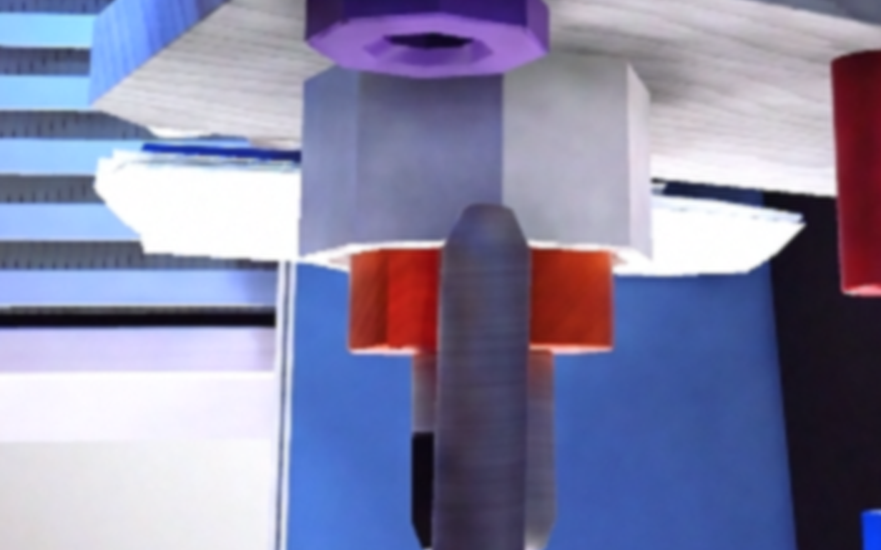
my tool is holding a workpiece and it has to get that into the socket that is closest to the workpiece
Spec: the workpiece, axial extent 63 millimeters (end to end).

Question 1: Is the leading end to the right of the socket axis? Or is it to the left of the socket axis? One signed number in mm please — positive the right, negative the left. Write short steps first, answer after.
Leading end at [487, 206], socket at [428, 50]
Gap along the axis ≈ 12.5 mm
Pushed straight in, it lands at [488, 52]
Its miss has a component of 59.7 px to the right
Scale that way ≈ 12.52 px/mm
Offset = 59.7 / 12.52 = 4.8 mm
Answer: 4.8
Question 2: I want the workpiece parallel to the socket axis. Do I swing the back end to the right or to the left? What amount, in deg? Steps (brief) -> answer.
Leading end at [487, 206]
20 mm back along its center line: [480, 468]
If it were straight, that would be at [486, 468]
The difference has a component of 5.3 px to the left
At about 13.25 px/mm, that's 5.3 / 13.25 = 0.4 mm
Its back end leans asin(0.4 / 20) = 1° that way, so its leading end points to the right
Answer: 1° right
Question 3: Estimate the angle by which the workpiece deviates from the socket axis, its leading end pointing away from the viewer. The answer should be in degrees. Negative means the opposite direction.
0
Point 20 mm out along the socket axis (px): [425, 301]
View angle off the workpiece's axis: 82°
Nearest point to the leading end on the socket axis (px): [426, 205]
